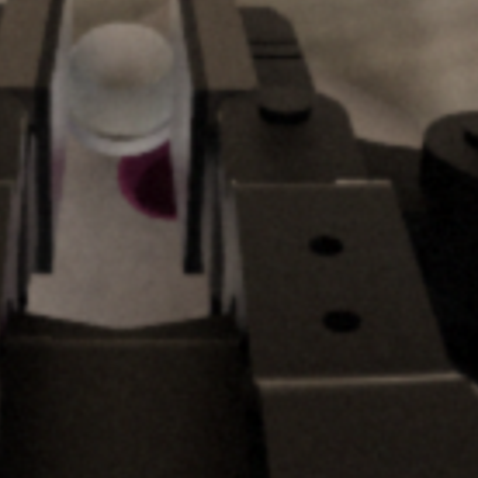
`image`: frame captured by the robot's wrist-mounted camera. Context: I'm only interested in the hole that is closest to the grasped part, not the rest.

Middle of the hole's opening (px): [178, 167]
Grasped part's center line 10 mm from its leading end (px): [122, 58]

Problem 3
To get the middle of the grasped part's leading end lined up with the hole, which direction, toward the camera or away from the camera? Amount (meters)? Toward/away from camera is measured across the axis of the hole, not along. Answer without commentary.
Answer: Away, 0.0013 m

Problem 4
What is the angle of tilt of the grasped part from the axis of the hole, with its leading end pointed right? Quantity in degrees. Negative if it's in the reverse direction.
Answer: -17

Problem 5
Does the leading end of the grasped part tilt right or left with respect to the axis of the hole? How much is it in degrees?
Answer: Left, 17°

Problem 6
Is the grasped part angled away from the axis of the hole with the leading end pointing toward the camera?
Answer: Yes

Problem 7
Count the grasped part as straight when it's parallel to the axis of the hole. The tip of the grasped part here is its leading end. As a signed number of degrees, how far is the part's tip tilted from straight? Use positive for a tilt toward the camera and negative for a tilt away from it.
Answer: +5°
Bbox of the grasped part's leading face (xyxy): [64, 77, 177, 156]
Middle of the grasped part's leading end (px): [121, 115]
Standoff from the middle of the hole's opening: 0.0177 m

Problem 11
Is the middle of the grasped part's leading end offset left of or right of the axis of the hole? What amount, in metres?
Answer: Left, 0.0043 m
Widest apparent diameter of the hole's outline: 111 px
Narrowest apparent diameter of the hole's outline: 89 px
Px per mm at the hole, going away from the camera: 6.0
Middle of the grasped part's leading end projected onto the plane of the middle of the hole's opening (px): [152, 186]
